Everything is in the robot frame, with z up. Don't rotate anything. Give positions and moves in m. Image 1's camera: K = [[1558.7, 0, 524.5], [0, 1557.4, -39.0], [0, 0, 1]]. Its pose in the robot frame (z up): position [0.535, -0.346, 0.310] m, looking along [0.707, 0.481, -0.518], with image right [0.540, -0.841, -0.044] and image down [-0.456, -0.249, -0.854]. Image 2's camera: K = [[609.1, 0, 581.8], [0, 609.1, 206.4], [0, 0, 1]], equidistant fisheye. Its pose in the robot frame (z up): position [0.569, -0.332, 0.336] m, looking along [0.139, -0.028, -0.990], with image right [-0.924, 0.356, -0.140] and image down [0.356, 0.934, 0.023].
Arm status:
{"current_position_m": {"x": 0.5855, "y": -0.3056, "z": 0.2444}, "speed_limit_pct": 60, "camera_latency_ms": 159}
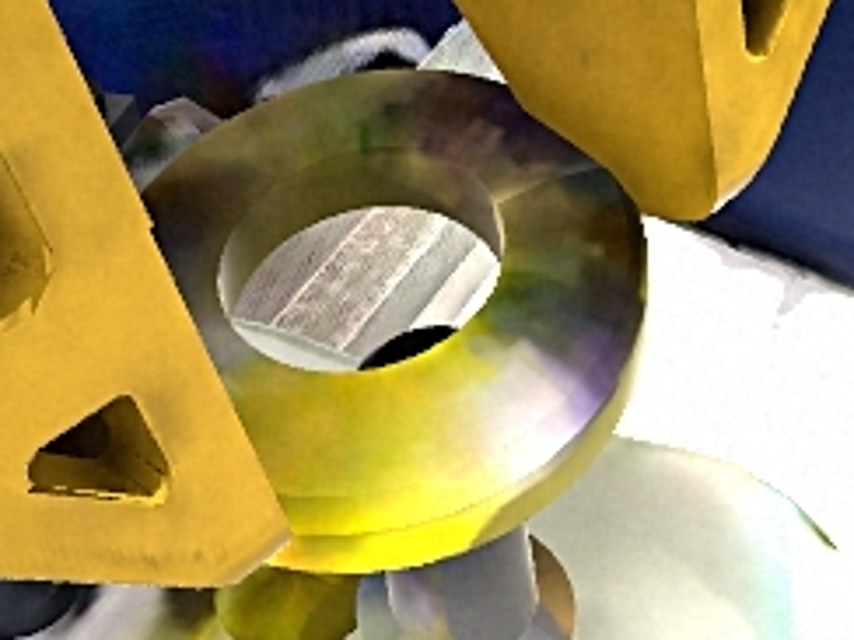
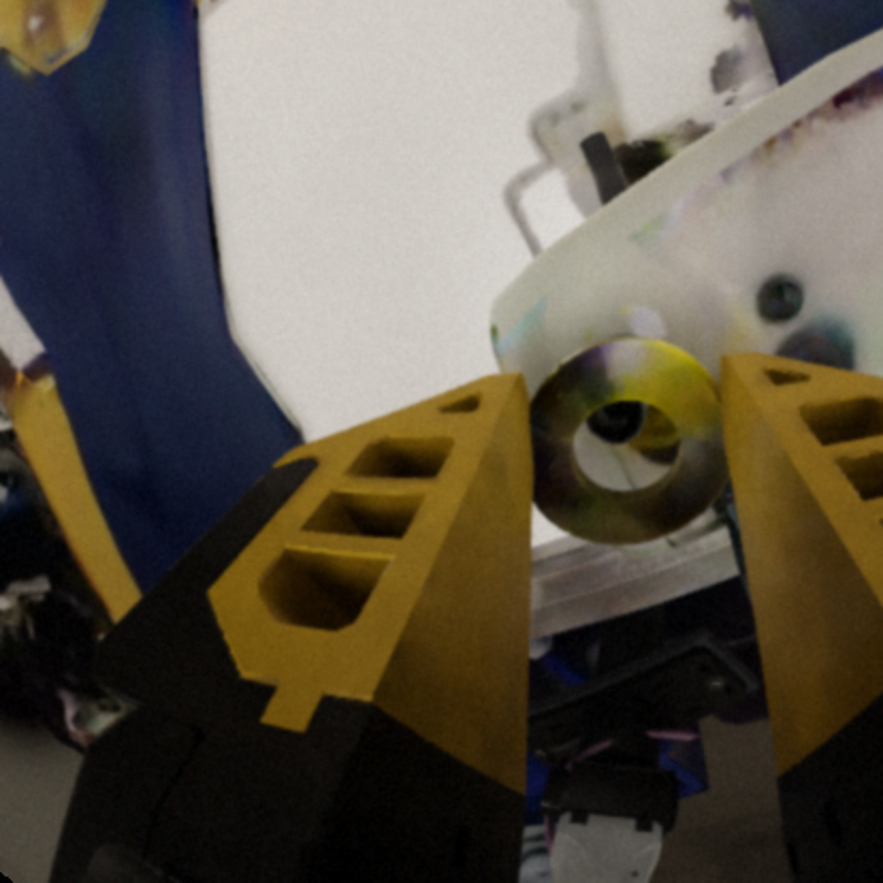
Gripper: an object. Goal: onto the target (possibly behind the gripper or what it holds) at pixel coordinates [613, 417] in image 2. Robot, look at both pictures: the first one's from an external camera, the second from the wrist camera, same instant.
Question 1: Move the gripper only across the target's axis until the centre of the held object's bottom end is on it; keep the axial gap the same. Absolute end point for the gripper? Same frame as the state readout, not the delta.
{"x": 0.5869, "y": -0.3086, "z": 0.2444}
